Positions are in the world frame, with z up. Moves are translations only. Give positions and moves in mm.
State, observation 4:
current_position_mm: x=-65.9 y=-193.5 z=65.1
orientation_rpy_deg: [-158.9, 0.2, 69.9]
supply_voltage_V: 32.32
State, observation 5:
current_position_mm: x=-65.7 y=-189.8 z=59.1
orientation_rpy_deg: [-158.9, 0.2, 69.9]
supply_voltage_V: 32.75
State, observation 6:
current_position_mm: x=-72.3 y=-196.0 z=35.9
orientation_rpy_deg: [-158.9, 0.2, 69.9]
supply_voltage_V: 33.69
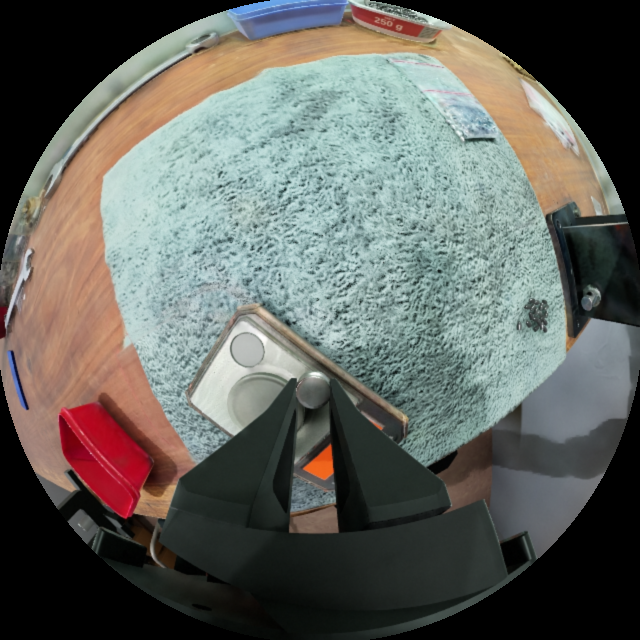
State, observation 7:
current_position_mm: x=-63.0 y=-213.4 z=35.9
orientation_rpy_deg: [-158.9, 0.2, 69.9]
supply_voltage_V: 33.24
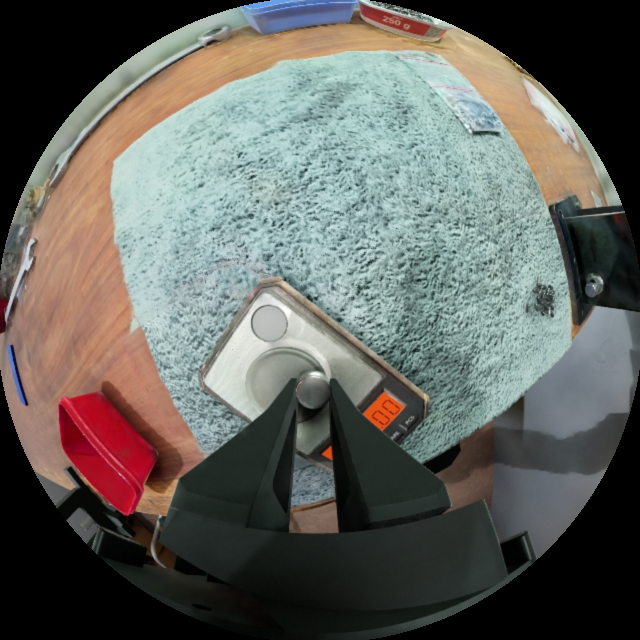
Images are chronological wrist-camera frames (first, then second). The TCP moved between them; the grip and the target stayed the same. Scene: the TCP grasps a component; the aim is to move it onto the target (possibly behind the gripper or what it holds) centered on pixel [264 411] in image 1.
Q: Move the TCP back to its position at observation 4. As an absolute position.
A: x=-65.9 y=-193.5 z=65.1
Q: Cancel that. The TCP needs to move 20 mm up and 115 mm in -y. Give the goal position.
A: x=-63.0 y=-328.4 z=55.9
